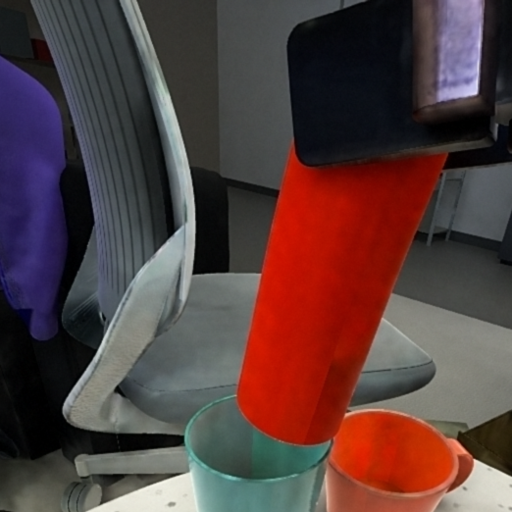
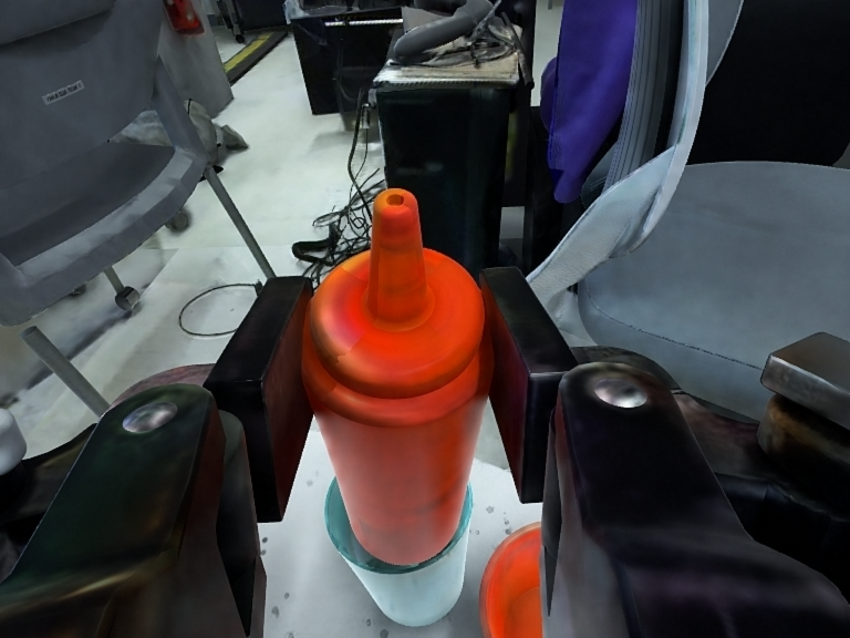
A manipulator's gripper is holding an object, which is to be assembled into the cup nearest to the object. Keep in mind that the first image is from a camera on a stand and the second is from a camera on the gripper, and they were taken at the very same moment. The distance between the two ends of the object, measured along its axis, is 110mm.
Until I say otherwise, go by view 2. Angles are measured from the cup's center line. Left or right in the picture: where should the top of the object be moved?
Left
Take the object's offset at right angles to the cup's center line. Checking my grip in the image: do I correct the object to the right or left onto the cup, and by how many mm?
Left, 1.7 mm
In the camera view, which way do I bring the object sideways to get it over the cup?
To the left
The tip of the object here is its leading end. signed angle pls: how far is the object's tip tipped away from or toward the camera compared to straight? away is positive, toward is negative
+14.3°
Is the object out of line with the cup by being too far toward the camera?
Yes
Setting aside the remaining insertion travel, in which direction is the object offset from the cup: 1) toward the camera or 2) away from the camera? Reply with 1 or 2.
1
